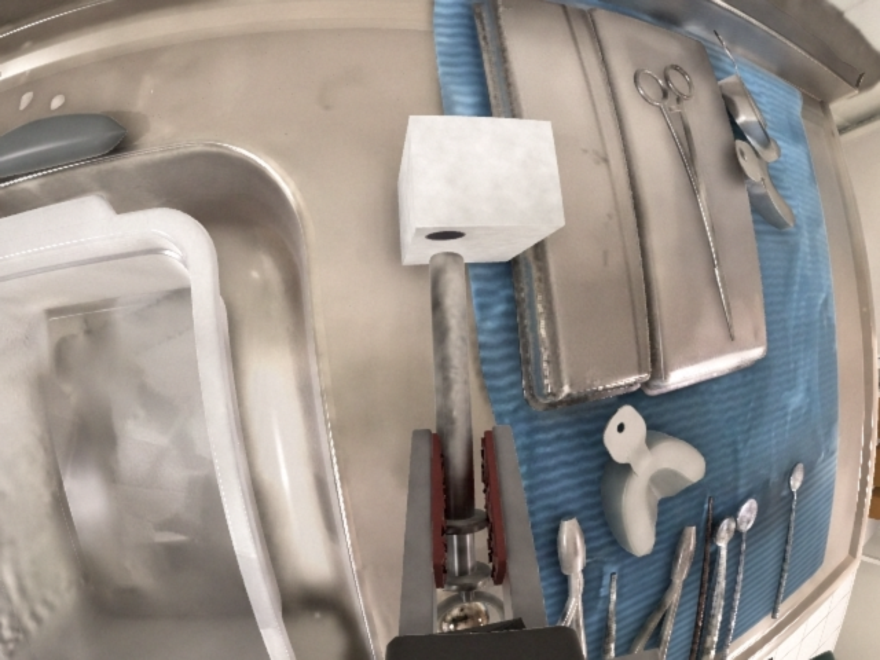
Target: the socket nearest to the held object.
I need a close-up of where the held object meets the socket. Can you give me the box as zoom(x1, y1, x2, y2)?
zoom(330, 170, 560, 400)
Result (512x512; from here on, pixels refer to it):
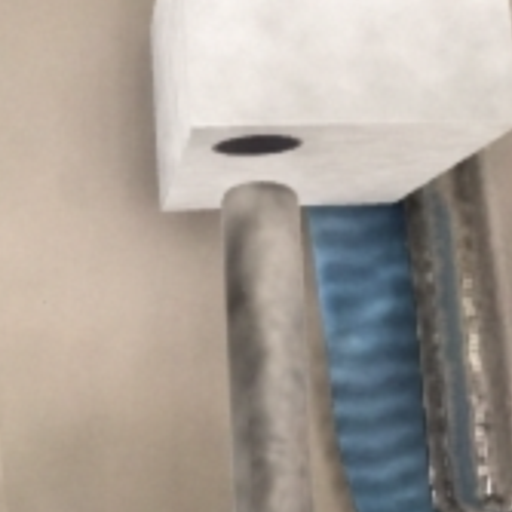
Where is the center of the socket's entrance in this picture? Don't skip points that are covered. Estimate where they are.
(257, 145)
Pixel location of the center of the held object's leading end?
(259, 187)
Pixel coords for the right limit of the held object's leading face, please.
(297, 185)
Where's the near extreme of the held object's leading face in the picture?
(258, 177)
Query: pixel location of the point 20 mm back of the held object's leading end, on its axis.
(268, 340)
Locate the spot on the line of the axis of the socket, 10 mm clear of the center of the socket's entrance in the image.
(262, 216)
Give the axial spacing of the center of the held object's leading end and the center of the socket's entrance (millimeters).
7.6
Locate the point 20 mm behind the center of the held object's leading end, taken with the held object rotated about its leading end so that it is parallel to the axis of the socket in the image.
(269, 341)
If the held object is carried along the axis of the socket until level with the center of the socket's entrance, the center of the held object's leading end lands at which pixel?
(255, 131)
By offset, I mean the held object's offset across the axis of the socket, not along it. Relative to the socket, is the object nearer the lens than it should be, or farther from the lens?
Nearer
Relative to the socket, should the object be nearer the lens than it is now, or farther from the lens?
Farther
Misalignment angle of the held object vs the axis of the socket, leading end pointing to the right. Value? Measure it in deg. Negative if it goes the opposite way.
0
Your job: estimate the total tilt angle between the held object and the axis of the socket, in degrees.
5
